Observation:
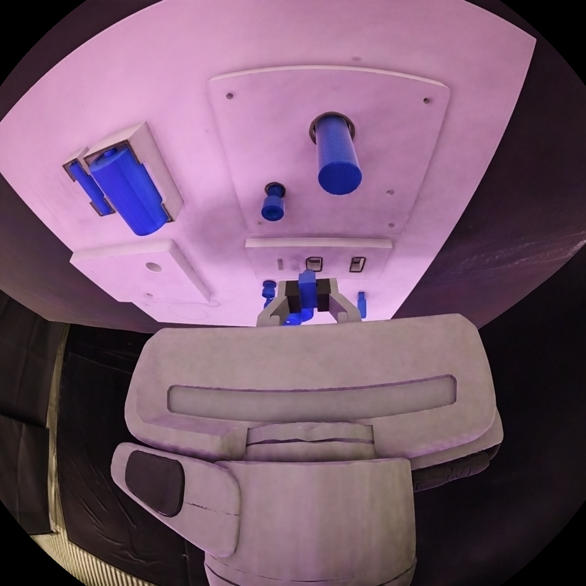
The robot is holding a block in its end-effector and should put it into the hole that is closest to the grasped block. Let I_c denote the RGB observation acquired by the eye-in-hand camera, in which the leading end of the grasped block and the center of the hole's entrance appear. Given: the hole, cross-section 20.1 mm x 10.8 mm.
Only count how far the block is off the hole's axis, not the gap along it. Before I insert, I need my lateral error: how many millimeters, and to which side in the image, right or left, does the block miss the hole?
4.7 mm, left
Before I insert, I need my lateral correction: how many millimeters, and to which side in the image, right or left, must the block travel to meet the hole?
4.7 mm, right
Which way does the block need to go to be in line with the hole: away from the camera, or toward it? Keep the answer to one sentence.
It needs to go away from the camera.
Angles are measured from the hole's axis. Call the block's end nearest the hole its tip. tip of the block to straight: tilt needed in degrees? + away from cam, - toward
-32.0°
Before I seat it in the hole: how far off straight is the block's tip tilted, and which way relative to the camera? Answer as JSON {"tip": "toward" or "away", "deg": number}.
{"tip": "away", "deg": 32.0}
